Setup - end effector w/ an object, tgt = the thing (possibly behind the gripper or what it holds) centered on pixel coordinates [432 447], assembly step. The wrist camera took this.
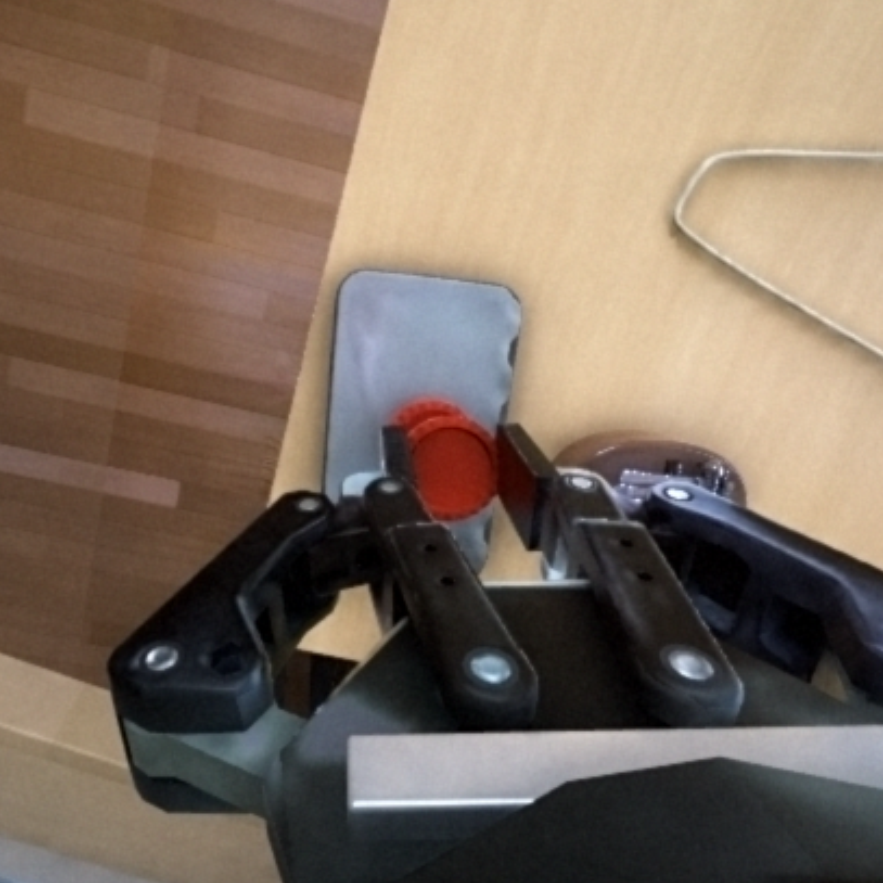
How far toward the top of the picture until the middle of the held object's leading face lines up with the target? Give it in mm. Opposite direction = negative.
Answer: 1.3
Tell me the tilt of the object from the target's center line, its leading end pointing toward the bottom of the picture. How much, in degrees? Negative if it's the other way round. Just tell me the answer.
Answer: 8
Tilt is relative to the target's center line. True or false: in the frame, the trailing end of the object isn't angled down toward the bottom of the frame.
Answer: True
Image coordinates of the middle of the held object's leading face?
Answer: (446, 466)
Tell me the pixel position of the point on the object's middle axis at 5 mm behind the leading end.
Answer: (449, 469)
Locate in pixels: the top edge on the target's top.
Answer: (433, 401)
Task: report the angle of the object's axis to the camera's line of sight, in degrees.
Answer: 13°
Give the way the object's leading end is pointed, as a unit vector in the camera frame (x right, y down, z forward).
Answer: [0.02, -0.09, 1.00]
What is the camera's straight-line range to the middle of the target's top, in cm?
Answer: 19.3 cm
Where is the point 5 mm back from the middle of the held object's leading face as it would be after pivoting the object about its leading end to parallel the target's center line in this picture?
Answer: (450, 471)
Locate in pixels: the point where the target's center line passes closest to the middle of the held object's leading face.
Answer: (443, 462)
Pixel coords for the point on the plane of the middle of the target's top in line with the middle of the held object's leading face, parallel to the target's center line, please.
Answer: (435, 451)
